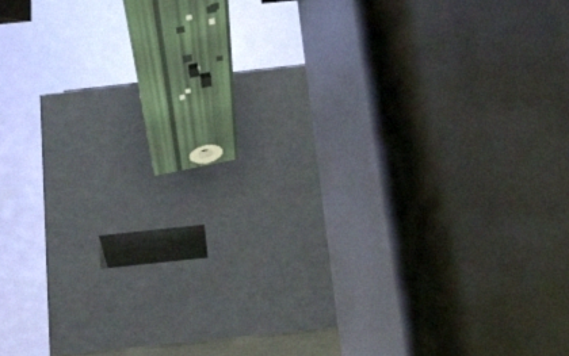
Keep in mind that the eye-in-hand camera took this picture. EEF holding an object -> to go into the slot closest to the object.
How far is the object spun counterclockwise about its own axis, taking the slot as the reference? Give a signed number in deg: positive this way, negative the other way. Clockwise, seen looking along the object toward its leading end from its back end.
6.0
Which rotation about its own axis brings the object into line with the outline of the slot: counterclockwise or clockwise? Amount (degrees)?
Clockwise, 6.0°
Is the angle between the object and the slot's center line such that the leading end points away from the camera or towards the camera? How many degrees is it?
Away, 0.3°
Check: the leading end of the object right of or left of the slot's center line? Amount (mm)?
Right, 8.4 mm
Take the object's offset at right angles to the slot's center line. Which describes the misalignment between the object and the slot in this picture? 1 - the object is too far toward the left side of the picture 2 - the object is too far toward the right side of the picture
2
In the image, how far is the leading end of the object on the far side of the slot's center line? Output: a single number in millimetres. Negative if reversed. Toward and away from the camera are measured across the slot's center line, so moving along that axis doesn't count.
0.3
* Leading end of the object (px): (195, 164)
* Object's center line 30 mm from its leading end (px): (181, 48)
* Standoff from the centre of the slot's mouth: 23.6 mm
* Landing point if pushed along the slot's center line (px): (205, 235)
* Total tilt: 0.4°
